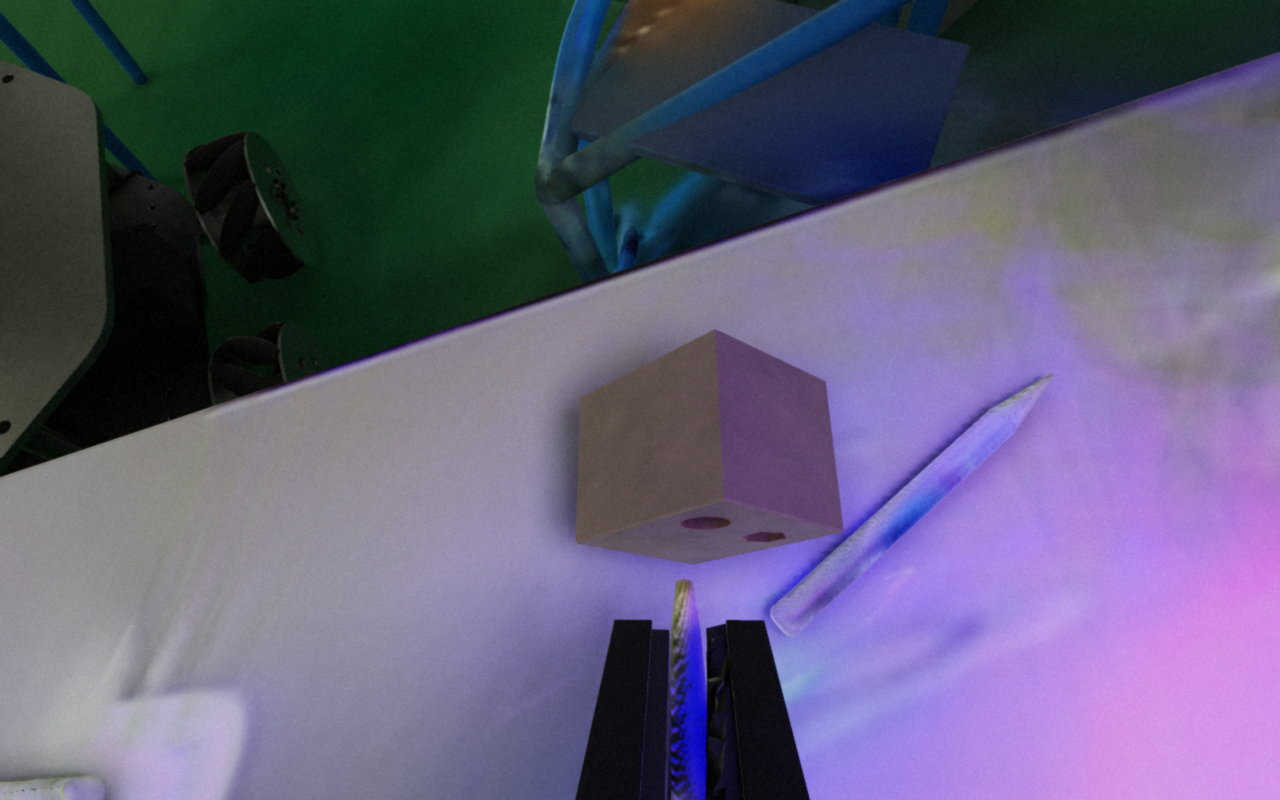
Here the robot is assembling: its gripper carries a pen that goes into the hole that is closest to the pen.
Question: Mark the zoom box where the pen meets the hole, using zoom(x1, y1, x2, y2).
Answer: zoom(550, 470, 820, 740)
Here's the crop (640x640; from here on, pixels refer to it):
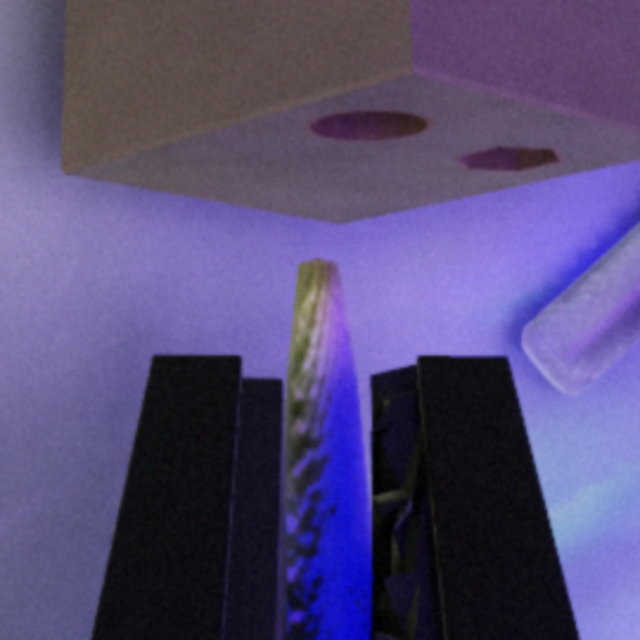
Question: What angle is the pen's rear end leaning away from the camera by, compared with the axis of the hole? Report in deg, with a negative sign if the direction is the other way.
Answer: 2
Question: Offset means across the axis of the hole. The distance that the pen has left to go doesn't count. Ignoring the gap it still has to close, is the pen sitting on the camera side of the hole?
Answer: Yes
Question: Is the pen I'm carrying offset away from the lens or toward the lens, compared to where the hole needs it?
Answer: It's offset toward the lens.
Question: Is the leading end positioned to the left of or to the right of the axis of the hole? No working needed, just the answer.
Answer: Left
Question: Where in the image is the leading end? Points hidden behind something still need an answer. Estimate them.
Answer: (318, 258)
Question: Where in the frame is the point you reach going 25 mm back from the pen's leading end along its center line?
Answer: (327, 596)
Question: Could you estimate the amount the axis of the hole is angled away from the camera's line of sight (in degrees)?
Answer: 76 deg
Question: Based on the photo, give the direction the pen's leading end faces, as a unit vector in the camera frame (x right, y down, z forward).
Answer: [-0.01, -0.93, 0.38]
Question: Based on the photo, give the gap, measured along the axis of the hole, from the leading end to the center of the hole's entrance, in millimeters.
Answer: 11.2 mm
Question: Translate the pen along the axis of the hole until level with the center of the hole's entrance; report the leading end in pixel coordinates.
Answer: (314, 122)
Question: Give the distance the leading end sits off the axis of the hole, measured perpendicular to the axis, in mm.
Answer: 4.9 mm
